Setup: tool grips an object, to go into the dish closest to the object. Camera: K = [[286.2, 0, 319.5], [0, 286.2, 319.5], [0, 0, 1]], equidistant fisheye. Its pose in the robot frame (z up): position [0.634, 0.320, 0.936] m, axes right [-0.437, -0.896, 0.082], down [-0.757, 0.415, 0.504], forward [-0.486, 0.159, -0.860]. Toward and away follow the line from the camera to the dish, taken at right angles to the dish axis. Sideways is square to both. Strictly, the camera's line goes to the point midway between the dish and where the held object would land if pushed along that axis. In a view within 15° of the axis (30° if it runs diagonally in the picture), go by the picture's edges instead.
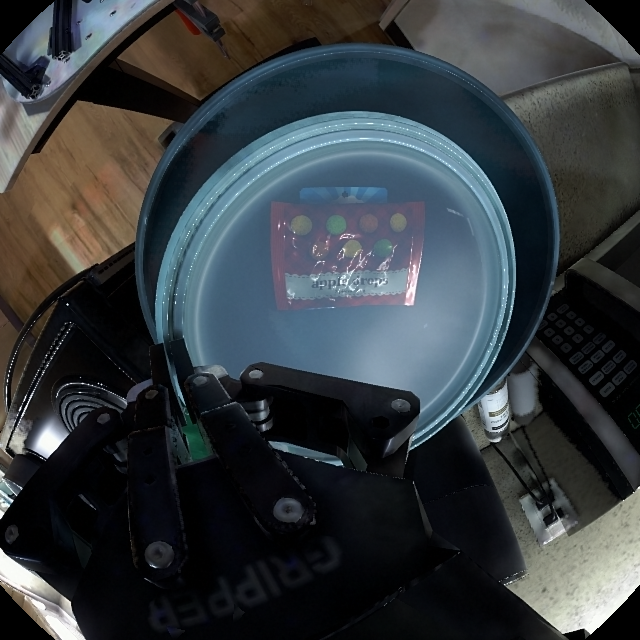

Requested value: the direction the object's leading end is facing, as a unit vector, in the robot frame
[-0.06, 0.20, -0.98]
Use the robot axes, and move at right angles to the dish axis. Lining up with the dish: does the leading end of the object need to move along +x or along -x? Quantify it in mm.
+x, 4 mm
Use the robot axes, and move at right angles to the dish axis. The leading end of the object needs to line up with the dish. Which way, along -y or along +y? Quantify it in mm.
-y, 16 mm
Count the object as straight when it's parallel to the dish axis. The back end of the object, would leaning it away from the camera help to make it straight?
Yes
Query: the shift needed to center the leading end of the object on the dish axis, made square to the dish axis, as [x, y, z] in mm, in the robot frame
[4.0, -16.2, 0.0]
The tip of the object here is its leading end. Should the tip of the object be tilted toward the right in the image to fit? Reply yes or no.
yes
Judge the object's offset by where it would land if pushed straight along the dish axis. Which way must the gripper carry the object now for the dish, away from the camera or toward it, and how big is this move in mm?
Toward the camera, 4 mm.
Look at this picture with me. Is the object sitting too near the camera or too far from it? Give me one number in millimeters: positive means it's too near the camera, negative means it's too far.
-4 mm
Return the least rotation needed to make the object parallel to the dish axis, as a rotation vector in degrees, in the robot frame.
[-12, -3, 0]
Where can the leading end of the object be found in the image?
x=366, y=334
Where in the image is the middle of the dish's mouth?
x=381, y=302
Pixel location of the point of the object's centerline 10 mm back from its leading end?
x=373, y=342
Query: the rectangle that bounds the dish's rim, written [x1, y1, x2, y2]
[146, 56, 553, 444]
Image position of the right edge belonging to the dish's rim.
x=552, y=216
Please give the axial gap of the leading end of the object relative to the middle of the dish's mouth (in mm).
18 mm
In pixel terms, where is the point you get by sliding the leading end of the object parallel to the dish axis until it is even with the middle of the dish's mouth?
x=359, y=318
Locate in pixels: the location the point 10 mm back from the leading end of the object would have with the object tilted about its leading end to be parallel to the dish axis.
x=370, y=345
